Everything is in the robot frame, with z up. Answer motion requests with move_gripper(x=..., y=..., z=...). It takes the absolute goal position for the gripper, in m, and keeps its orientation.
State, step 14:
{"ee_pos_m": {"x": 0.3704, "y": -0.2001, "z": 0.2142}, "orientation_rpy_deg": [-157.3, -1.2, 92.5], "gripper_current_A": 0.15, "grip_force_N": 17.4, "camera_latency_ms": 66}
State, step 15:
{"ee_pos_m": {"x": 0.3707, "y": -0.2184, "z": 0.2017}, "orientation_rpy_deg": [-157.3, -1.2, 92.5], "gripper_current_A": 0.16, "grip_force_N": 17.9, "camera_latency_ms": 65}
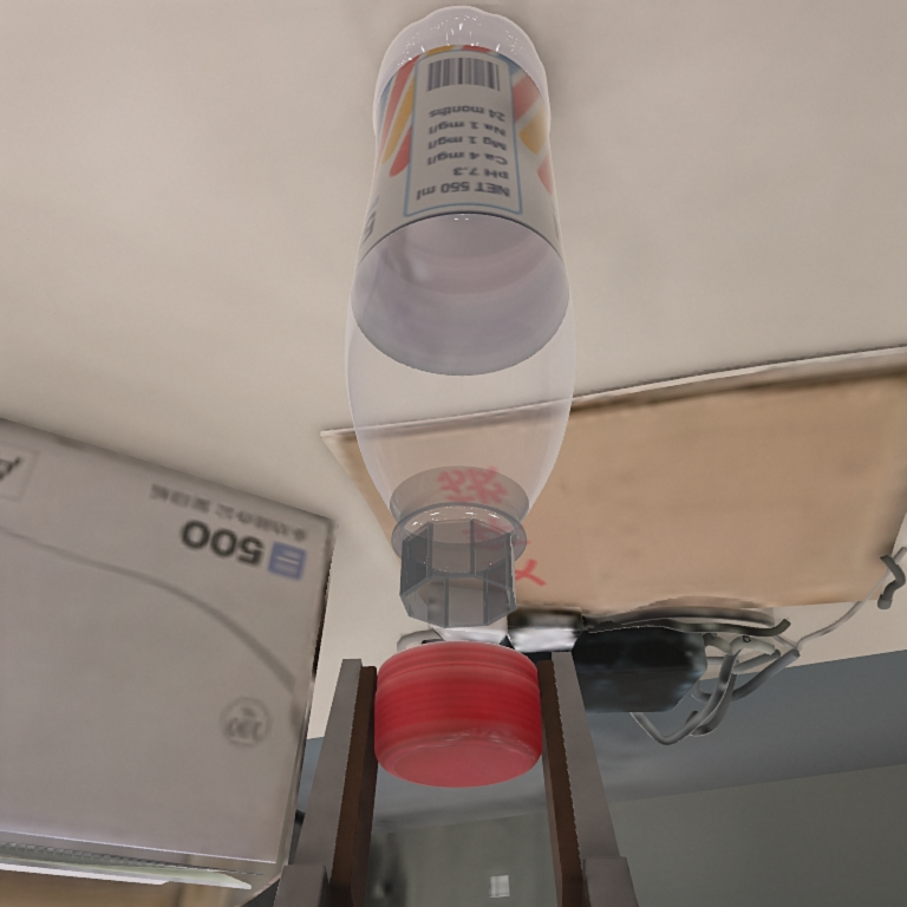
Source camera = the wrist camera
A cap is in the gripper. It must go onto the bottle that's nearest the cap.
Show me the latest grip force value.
17.9 N

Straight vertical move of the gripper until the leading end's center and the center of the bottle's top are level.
move_gripper(x=0.3707, y=-0.2184, z=0.1805)
